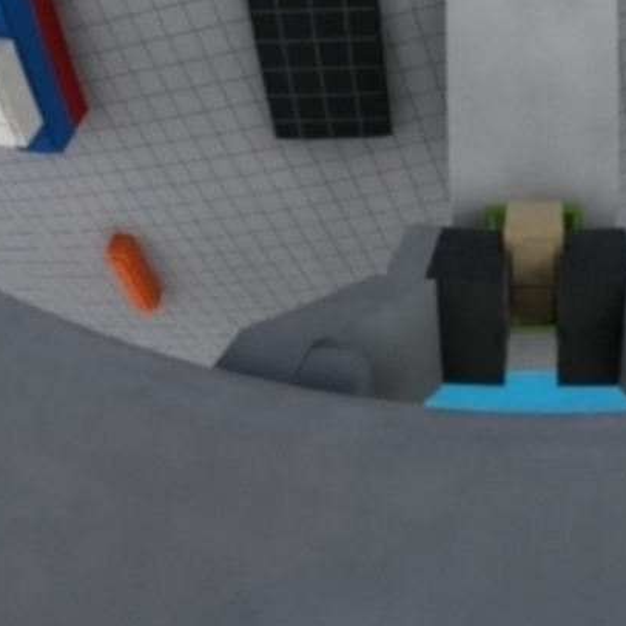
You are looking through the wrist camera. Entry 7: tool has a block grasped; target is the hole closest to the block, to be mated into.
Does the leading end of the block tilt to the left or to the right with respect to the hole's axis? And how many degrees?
1° right
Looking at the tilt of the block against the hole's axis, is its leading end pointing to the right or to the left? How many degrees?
1° right
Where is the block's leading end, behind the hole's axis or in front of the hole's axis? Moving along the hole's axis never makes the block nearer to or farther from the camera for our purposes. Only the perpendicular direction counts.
In front
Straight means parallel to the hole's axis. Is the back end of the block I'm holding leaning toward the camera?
No.
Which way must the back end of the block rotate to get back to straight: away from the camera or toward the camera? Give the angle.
Toward the camera, 5°
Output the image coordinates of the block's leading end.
(534, 248)
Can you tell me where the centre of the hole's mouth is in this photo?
(534, 272)
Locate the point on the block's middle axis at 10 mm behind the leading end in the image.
(533, 281)
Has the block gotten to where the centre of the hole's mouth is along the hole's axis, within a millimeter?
No
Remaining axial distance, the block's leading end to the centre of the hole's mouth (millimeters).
7 mm
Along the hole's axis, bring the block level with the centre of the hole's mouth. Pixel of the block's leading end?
(534, 230)
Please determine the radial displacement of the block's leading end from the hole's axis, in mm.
8
